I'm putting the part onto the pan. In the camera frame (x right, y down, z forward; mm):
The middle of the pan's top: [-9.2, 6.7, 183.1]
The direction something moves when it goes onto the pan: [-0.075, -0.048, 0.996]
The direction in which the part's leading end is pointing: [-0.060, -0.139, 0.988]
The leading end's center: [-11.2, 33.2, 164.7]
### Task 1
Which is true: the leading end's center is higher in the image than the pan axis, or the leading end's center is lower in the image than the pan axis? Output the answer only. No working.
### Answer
Lower
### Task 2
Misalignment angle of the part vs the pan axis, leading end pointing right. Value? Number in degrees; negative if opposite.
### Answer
1
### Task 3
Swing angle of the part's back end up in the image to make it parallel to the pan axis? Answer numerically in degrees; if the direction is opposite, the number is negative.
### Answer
5
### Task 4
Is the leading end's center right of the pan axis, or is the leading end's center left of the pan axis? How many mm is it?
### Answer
Left, 3.5 mm
